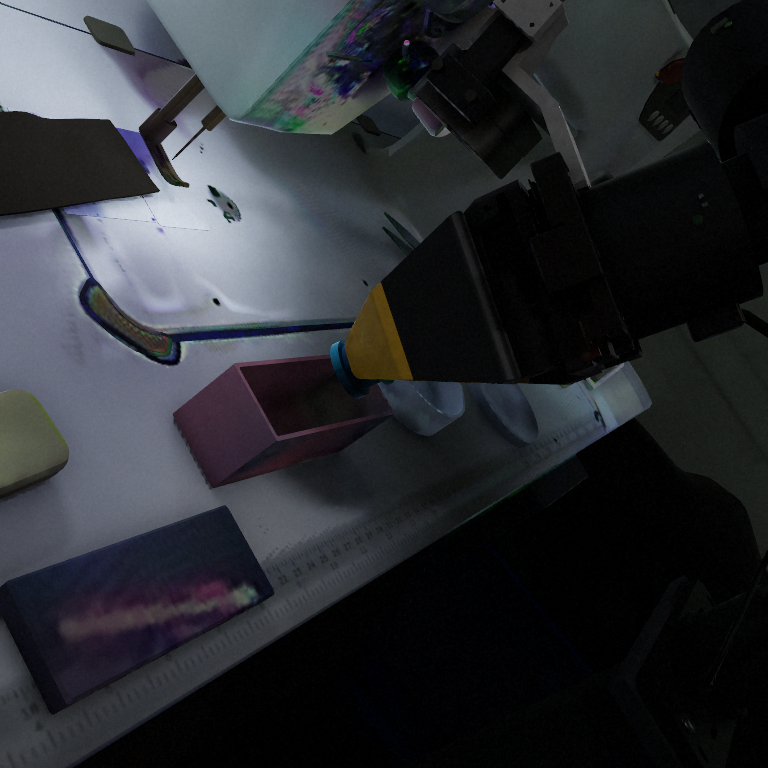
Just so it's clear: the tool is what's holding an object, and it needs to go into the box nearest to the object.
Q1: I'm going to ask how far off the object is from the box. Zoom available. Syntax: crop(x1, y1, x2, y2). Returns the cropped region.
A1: crop(160, 260, 450, 550)
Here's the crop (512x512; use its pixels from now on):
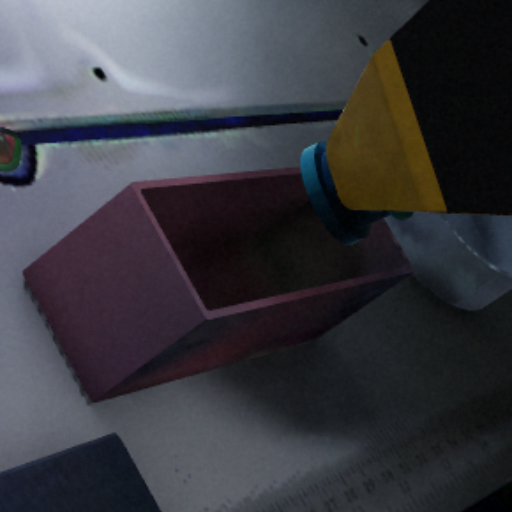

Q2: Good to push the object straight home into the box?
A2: Not yet. Swing the object's tail end 11 deg up in the image and 5 deg towards the camera, pivoting on its leading end. Then push it straight in.

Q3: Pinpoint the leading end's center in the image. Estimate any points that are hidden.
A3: (329, 196)

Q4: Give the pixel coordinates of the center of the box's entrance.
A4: (287, 231)

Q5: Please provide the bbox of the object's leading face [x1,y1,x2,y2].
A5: [300, 147, 357, 245]

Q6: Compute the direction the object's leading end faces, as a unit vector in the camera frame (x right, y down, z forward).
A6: [-0.86, 0.40, 0.33]

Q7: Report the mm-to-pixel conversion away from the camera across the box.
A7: 2.1

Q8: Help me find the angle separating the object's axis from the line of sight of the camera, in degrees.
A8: 69 deg

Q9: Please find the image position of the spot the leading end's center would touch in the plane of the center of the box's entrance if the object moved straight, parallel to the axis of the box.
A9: (282, 231)

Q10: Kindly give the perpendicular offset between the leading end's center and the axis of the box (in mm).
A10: 2.1 mm
